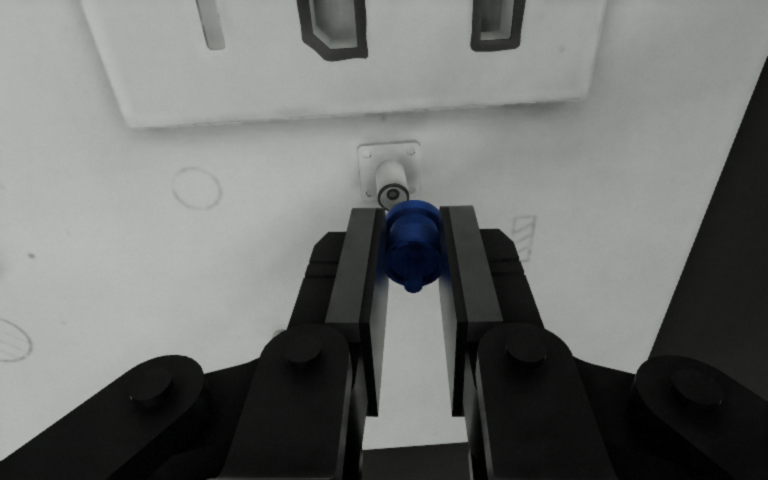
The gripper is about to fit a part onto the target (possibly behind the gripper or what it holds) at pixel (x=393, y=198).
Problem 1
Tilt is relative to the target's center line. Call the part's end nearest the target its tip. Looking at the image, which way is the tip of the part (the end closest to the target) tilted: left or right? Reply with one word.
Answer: right

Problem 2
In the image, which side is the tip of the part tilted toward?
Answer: Right

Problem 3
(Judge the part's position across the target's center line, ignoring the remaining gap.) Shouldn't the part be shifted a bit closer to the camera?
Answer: Yes

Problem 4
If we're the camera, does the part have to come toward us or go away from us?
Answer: toward us

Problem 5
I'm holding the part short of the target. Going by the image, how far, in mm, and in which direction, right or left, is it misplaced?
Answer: 3.9 mm, right
